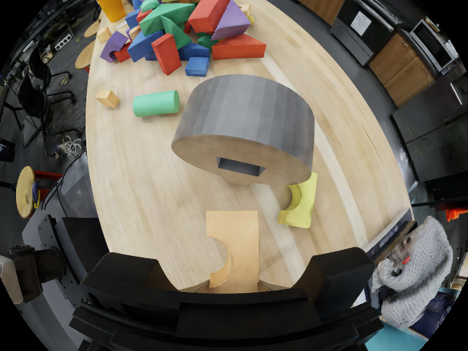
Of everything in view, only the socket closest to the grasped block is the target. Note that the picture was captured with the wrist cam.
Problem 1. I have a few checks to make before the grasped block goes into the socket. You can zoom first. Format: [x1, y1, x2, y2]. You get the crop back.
[100, 100, 300, 300]
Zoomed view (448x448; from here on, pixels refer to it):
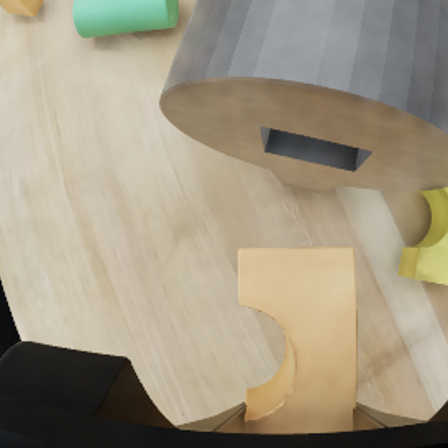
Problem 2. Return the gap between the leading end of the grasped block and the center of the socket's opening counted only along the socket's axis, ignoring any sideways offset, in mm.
37
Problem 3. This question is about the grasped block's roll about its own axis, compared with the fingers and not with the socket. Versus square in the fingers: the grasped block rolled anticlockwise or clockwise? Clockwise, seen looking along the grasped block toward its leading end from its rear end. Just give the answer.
Clockwise
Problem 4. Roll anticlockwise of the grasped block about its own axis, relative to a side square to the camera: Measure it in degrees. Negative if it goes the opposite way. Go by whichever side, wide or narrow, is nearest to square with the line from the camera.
-6
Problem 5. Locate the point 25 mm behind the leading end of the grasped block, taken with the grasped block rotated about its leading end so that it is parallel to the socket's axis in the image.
(277, 313)
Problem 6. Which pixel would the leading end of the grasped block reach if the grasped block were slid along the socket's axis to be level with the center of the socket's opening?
(313, 151)
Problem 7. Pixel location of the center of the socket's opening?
(312, 151)
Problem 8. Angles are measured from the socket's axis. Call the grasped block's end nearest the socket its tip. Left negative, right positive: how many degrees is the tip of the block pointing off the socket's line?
-13°
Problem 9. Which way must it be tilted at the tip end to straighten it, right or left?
right
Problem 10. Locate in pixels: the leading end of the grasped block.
(292, 247)
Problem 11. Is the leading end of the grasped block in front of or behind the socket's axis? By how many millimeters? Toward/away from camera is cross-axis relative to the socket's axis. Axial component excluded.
Hard to tell from this view: somewhere between 3 mm in front and 8 mm behind. I'd look again from closer, or from another side.
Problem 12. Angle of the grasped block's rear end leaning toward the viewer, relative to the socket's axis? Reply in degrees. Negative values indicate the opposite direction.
1
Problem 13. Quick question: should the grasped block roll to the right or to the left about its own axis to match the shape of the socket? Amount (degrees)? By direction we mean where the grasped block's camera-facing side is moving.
4° left
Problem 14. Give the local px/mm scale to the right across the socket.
2.6
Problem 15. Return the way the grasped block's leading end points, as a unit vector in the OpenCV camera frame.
[-0.02, -0.98, 0.21]
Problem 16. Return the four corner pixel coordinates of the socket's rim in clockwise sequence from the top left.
(259, 125), (373, 151), (354, 172), (264, 152)
